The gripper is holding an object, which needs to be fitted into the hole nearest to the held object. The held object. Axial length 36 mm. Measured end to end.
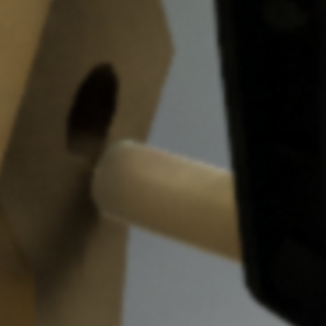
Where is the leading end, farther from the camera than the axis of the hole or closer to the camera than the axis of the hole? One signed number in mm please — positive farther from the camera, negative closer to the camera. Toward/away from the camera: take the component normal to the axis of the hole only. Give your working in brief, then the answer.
Leading end at (107, 175), hole at (92, 112)
Gap along the axis ≈ 0.5 mm
Pushed straight in, it lands at (102, 173)
Its miss has a component of 27.1 px farther from the camera
Scale that way ≈ 4.49 px/mm
Offset = 27.1 / 4.49 = 6.0 mm
Answer: 6.0
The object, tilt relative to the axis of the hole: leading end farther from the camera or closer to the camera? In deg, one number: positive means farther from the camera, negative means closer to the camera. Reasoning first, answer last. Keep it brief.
Leading end at (107, 175)
10 mm back along its center line: (210, 209)
If it were straight, that would be at (210, 210)
The difference has a component of 0.6 px closer to the camera
At about 3.8 px/mm, that's 0.6 / 3.8 = 0.2 mm
Its tail end leans asin(0.2 / 10) = 1° that way, so its leading end points farther from the camera
Answer: 1
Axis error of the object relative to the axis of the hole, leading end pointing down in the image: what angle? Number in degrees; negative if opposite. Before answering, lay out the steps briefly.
Leading end at (107, 175)
10 mm back along its center line: (210, 209)
If it were straight, that would be at (210, 210)
The difference has a component of 1.0 px up in the image
At about 11.35 px/mm, that's 1.0 / 11.35 = 0.1 mm
Its tail end leans asin(0.1 / 10) = 1° that way, so its leading end points down in the image
Answer: 1
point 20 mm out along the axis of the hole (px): (319, 183)
